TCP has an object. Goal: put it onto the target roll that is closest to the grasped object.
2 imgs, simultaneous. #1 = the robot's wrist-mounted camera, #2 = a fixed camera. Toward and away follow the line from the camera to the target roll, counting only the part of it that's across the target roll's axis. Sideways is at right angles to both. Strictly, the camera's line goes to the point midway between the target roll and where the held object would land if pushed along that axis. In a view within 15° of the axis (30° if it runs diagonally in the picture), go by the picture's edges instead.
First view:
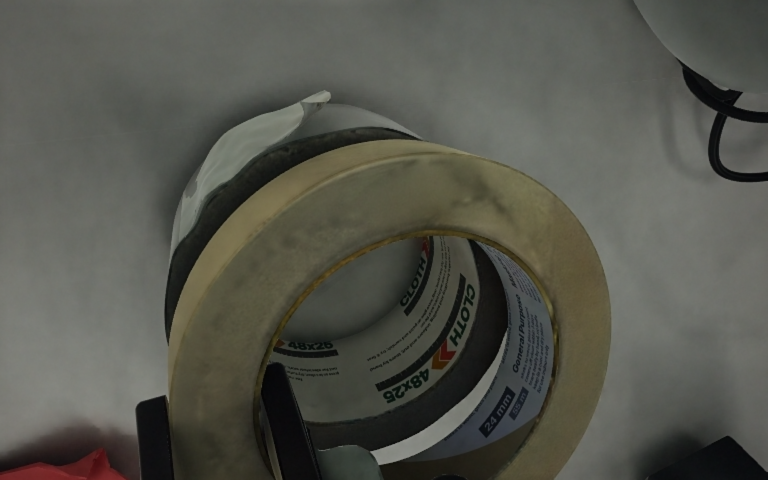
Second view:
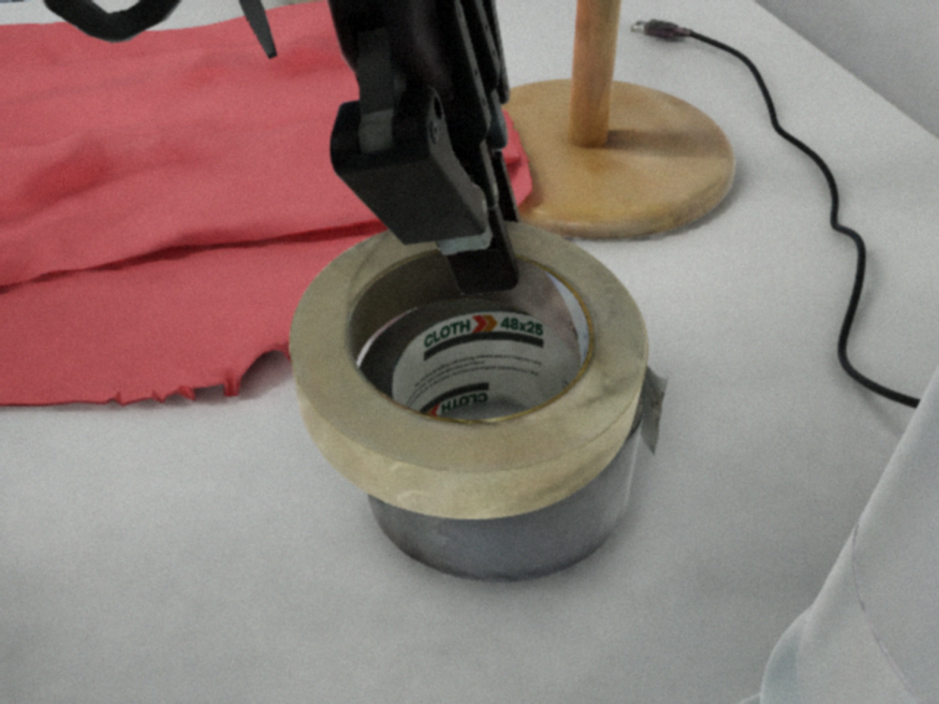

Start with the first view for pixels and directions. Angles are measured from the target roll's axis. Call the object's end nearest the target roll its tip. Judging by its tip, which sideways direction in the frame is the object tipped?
Left
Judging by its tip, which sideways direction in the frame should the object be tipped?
Right
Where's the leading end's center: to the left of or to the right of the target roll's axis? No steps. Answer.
Right
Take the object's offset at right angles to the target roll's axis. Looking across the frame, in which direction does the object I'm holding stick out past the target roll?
To the right.
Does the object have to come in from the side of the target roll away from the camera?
Yes
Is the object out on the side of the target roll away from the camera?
Yes
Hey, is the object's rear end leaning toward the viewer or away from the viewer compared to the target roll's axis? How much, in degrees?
2° toward
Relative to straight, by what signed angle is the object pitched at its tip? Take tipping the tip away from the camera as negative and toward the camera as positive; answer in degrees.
-2°
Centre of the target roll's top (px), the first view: [355, 309]
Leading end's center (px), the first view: [386, 345]
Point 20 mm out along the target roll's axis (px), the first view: [374, 344]
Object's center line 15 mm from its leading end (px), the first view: [406, 369]
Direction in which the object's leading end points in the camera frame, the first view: [-0.35, -0.27, 0.90]
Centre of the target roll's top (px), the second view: [498, 378]
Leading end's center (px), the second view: [467, 377]
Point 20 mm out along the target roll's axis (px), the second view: [499, 336]
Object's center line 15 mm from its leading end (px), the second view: [468, 347]
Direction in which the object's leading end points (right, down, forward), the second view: [-0.04, 0.68, 0.73]
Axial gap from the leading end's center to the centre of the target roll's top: 6 mm
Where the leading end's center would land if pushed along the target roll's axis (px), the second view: [467, 388]
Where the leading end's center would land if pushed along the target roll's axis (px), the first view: [380, 336]
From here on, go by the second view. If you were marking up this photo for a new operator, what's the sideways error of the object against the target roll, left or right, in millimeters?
Left, 11 mm
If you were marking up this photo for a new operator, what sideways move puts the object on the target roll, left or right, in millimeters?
Right, 11 mm
